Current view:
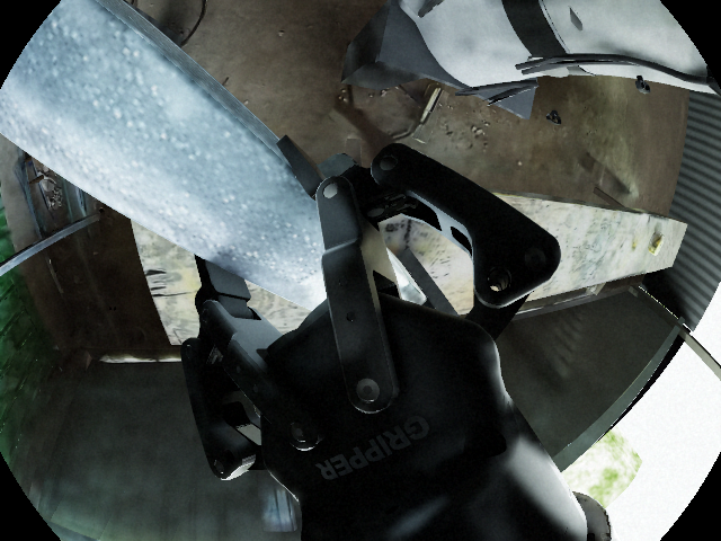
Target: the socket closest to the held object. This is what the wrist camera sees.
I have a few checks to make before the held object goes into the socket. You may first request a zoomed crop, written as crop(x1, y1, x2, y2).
crop(120, 60, 470, 410)
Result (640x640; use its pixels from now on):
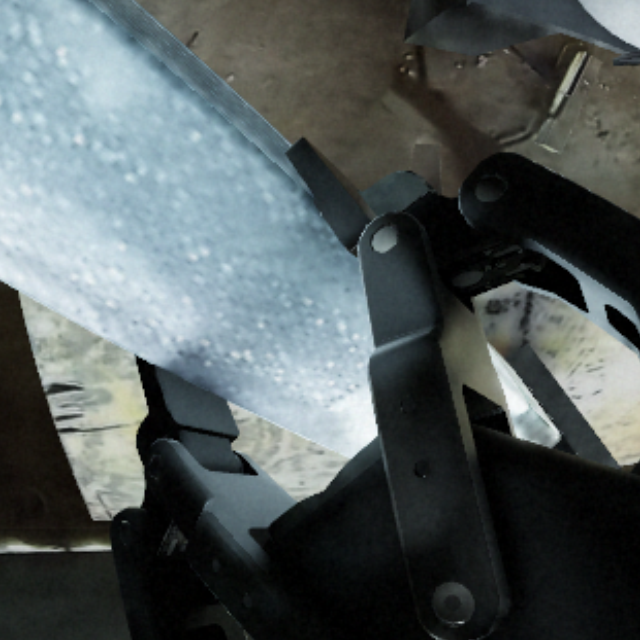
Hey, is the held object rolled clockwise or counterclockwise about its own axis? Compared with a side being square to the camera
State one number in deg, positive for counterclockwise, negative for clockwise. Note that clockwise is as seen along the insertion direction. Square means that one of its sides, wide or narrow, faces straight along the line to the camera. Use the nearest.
-18.9
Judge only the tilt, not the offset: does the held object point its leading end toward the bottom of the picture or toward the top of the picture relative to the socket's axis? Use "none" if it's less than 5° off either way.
none
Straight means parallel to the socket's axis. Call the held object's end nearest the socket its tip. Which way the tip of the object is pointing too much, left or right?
It points too much to the right.
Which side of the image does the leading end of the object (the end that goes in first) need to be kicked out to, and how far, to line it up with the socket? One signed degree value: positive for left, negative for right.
6.1°
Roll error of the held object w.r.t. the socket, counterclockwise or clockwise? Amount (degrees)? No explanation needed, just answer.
counterclockwise, 0.6°
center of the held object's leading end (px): (488, 433)
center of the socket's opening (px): (507, 450)
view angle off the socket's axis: 23.7°
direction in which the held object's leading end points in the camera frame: [0.50, 0.39, 0.77]
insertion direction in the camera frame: [0.41, 0.39, 0.83]
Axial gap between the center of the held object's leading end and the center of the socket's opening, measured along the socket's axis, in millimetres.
Can't tell exactly at this size: roughly 5 to 32 mm. A closer look would help.
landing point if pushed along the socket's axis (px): (505, 449)
